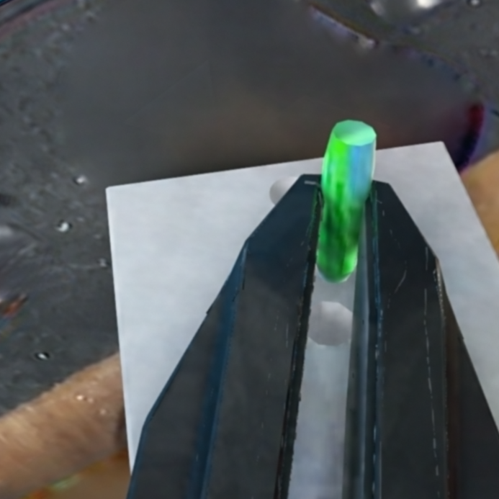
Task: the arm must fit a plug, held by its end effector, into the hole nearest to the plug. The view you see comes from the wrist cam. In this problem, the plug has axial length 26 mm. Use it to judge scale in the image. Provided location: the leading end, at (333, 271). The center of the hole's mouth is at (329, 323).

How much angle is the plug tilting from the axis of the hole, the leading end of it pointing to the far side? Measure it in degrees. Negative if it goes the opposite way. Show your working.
If it were straight, the plug would be seen about 35° from end-on
It's seen about 45° from end-on
Its rear end leans 45 - 35 = 10° to the far side, so its leading end points to the near side
Answer: -10
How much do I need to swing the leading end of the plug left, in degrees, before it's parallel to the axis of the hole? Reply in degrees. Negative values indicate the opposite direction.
-2
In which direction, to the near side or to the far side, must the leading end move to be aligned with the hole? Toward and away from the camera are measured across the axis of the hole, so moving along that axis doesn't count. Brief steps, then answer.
Leading end at (333, 271), hole at (329, 323)
Gap along the axis ≈ 23.0 mm
Pushed straight in, it lands at (323, 347)
Its miss has a component of 24.4 px to the near side
Scale that way ≈ 4.99 px/mm
Offset = 24.4 / 4.99 = 4.9 mm
Answer: Far side
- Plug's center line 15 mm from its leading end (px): (346, 197)
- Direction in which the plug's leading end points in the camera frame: [-0.12, 0.79, 0.60]
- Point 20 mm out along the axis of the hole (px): (338, 257)
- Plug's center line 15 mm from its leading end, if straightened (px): (341, 210)
